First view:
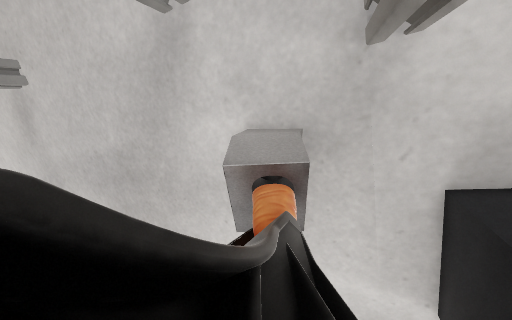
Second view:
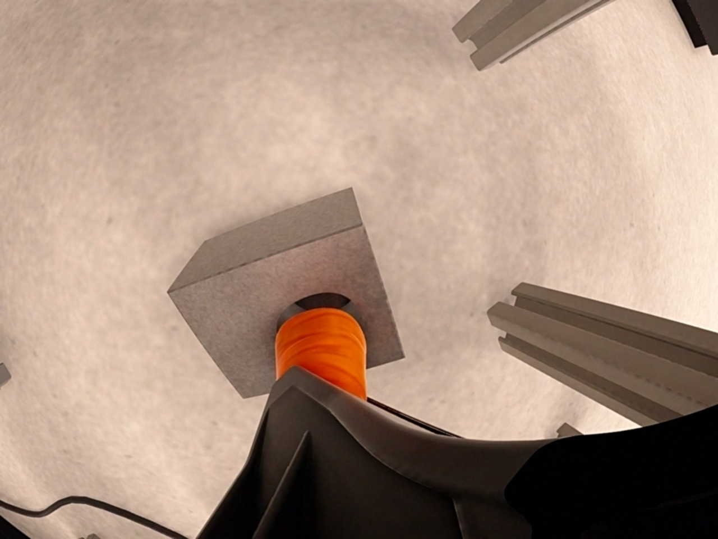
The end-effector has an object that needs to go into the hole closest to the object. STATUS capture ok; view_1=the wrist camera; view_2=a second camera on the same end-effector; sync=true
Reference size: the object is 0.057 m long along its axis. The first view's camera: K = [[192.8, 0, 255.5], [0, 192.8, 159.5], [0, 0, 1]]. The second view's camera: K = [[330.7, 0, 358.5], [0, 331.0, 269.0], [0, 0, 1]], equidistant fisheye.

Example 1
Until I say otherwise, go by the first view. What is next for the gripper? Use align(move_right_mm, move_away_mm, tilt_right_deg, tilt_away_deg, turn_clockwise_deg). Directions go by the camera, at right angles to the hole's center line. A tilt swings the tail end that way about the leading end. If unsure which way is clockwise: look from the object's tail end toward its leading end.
align(-0.3, -0.1, -1, -2, 0)
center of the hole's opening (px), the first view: (272, 192)
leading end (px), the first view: (272, 197)
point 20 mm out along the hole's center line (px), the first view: (273, 212)
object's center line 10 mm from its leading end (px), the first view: (273, 208)
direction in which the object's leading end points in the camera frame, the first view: [0.02, -0.57, 0.82]
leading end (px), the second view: (320, 341)
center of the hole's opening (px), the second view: (320, 330)
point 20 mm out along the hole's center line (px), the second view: (320, 369)
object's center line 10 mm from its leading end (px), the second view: (320, 361)
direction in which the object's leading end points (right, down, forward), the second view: [-0.07, -0.50, 0.86]
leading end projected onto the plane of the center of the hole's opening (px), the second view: (320, 330)
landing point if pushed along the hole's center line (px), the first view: (272, 192)
